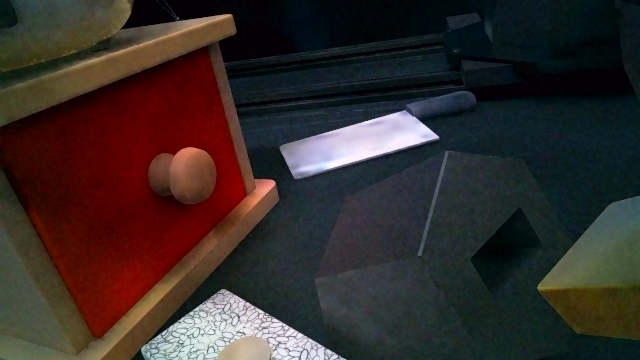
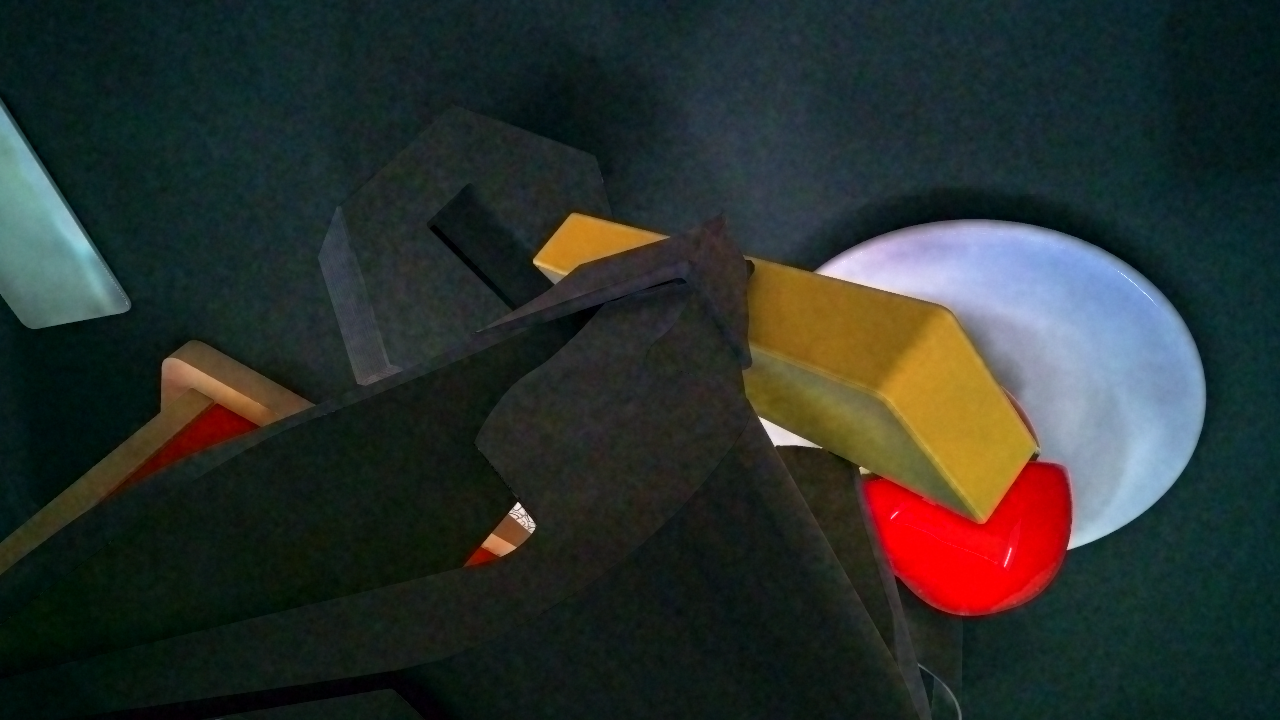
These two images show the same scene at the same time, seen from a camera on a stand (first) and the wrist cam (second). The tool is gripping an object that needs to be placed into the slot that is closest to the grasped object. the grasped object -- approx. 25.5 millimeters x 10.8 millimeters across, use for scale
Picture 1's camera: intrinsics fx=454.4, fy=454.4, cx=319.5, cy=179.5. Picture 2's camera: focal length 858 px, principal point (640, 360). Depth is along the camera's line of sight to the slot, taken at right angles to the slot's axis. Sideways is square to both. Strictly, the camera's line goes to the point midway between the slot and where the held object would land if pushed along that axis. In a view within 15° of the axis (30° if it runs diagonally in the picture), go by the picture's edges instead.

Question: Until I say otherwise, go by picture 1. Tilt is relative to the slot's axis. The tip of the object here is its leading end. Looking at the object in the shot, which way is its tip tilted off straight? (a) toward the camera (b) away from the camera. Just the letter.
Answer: b
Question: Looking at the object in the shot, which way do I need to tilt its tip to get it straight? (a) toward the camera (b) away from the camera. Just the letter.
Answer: a
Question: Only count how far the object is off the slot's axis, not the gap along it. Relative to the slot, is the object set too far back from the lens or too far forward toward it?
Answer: Too far forward toward the lens, 12.9 mm.
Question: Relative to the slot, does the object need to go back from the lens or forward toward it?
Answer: Back from the lens, 12.9 mm.
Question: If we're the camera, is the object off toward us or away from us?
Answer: toward us
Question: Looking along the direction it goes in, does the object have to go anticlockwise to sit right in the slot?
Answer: No
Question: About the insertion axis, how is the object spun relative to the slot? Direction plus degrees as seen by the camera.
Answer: CCW 6.7°
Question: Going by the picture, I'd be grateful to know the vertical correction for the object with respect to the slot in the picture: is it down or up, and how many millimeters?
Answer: Up, 5.8 mm
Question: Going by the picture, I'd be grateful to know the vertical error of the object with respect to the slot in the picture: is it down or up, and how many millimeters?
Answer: Down, 5.8 mm
